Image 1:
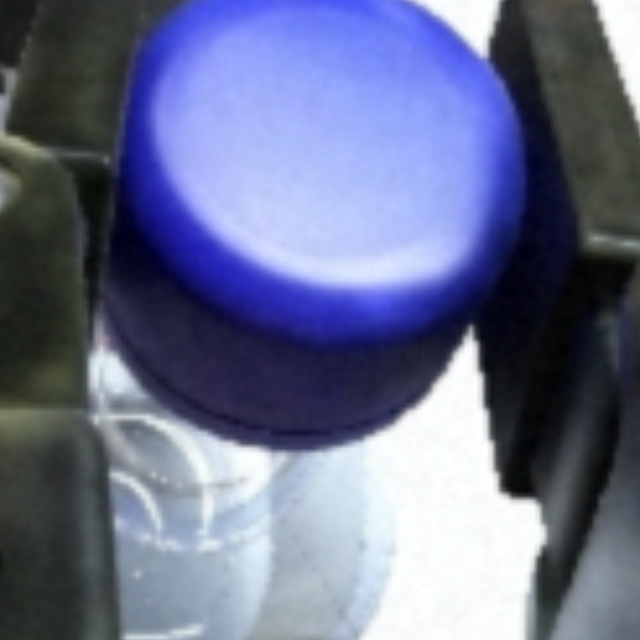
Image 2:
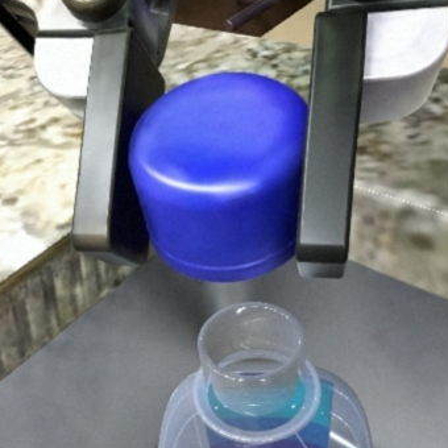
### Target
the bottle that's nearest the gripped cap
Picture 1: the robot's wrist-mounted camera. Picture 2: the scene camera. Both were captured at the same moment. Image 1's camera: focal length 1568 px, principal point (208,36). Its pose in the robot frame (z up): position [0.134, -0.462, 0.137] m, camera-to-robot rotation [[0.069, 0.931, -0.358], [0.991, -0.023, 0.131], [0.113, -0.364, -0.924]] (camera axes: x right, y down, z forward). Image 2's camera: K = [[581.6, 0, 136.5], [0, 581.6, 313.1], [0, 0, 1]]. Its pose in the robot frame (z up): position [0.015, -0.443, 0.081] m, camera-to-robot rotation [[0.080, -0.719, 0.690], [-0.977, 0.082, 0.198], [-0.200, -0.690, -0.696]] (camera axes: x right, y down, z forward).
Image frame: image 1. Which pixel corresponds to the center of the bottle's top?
(208,373)

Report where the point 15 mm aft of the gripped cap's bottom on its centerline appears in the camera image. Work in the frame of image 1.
(310,176)

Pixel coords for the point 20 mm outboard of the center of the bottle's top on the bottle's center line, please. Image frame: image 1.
(233,337)

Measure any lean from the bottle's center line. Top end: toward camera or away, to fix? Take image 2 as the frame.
away

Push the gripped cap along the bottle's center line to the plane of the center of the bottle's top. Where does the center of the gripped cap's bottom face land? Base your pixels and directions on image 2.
(244,347)

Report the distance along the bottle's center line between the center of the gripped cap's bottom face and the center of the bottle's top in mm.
38.4 mm

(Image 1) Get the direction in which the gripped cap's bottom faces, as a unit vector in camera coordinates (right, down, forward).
[-0.11, 0.55, 0.83]

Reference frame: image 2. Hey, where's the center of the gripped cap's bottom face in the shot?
(229,216)

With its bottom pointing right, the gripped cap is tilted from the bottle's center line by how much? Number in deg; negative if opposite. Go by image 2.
1

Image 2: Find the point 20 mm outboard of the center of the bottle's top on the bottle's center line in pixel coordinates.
(244,278)

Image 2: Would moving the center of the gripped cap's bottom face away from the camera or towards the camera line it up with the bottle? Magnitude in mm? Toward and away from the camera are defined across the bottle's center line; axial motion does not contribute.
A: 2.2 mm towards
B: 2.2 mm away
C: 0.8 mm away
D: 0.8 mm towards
B

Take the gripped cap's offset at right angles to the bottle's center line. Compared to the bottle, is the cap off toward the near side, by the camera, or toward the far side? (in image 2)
Toward the near side, 2.2 mm.

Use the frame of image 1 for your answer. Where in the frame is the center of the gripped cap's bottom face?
(280,264)

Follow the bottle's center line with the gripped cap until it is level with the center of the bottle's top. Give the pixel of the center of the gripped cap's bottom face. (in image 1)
(222,350)

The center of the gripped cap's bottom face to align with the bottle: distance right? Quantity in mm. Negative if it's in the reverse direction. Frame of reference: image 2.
1.7

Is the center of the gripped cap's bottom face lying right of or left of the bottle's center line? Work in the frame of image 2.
left

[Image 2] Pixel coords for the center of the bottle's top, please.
(250,339)

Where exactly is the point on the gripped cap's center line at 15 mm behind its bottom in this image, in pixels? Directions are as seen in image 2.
(221,157)
